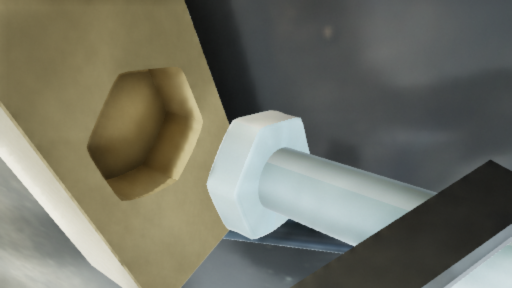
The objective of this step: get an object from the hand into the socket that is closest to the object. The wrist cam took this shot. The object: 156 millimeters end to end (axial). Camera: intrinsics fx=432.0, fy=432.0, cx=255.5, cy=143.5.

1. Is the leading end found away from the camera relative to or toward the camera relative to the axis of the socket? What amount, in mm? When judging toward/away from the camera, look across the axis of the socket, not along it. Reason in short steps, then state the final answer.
Leading end at (245, 166), socket at (151, 133)
Gap along the axis ≈ 24.2 mm
Pushed straight in, it lands at (187, 145)
Its miss has a component of 37.9 px away from the camera
Scale that way ≈ 2.41 px/mm
Offset = 37.9 / 2.41 = 15.7 mm
Final answer: 15.7 mm away

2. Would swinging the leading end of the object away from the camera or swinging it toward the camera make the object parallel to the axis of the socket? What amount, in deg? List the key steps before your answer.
If it were straight, the object would be seen about 54° from end-on
It's seen about 53° from end-on
Its rear end leans 54 - 53 = 1° toward the camera, so its leading end points away from the camera
Final answer: 1 degree toward

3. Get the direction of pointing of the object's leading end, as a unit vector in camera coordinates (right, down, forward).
[-0.76, -0.24, 0.60]

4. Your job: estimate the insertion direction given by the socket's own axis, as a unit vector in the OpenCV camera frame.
[-0.78, -0.24, 0.58]

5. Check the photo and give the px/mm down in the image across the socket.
3.4
